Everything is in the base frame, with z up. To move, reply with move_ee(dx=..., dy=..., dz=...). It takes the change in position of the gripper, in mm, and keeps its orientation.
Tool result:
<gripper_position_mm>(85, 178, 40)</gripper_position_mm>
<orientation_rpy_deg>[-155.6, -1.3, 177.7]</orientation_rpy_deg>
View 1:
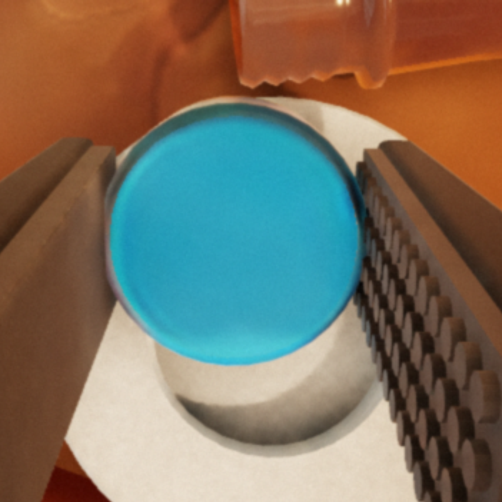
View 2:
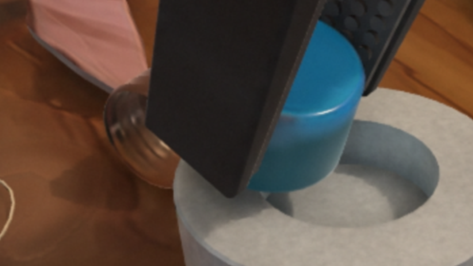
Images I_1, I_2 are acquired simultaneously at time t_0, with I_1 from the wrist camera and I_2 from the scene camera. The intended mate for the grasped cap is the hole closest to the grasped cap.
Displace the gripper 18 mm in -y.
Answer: move_ee(dx=0, dy=-18, dz=0)
